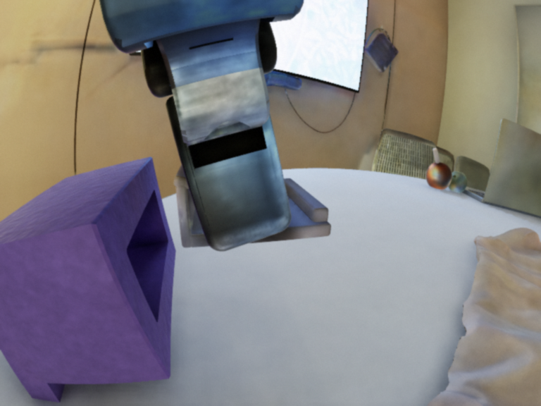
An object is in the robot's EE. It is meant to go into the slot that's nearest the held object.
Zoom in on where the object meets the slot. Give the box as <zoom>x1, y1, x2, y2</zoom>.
<zoom>80, 96, 390, 406</zoom>
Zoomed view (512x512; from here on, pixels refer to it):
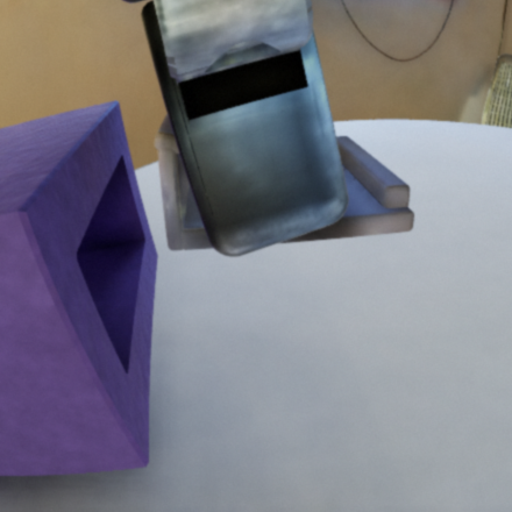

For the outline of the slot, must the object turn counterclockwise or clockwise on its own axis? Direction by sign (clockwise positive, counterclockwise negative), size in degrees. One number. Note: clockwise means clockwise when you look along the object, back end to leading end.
-0.9

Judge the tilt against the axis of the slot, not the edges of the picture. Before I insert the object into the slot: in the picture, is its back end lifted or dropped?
Dropped

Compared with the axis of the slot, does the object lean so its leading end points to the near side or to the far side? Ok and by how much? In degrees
0.2 deg to the near side

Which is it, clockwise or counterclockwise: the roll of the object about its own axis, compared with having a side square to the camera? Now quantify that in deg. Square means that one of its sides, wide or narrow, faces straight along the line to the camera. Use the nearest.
15.6 deg counterclockwise

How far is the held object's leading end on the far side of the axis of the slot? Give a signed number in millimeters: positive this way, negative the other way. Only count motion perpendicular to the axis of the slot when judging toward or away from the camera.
12

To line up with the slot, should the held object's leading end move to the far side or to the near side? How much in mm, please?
12 mm to the near side
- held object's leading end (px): (169, 156)
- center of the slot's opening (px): (120, 244)
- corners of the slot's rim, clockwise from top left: (122, 153), (145, 239), (127, 376), (75, 255)
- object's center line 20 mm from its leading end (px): (270, 151)
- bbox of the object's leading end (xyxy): [152, 92, 180, 253]
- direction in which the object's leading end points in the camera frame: [-0.97, 0.05, -0.22]
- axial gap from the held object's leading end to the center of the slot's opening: 10 mm
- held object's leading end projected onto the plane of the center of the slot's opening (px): (119, 167)
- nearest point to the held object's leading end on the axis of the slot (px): (178, 233)
